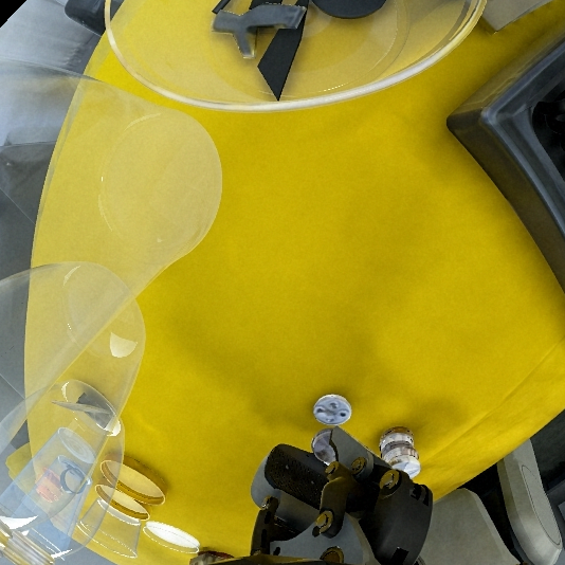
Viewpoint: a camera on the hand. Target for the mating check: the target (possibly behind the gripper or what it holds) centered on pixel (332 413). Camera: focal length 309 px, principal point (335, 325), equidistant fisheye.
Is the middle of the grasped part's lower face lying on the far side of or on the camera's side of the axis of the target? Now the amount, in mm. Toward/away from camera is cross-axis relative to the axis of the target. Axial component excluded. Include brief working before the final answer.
Leading end at (332, 443), target at (332, 413)
Gap along the axis ≈ 25.8 mm
Pushed straight on, it lands at (332, 414)
Its miss has a component of 1.6 px away from the camera
Scale that way ≈ 1.03 px/mm
Offset = 1.6 / 1.03 = 1.6 mm
So: Far side, 1.6 mm
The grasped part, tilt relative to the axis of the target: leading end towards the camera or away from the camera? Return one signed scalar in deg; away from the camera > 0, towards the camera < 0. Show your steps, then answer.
Leading end at (332, 443)
10 mm back along its center line: (332, 453)
If it were straight, that would be at (332, 455)
The difference has a component of 1.8 px towards the camera
At about 1.0 px/mm, that's 1.8 / 1.0 = 1.8 mm
Its rear end leans asin(1.8 / 10) = 10° that way, so its leading end points away from the camera
So: 10
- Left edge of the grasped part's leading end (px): (311, 443)
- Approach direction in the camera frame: [0.00, -0.48, 0.88]
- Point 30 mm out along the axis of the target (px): (332, 446)
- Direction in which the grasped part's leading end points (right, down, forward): [-0.02, -0.31, 0.95]
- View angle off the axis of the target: 45°
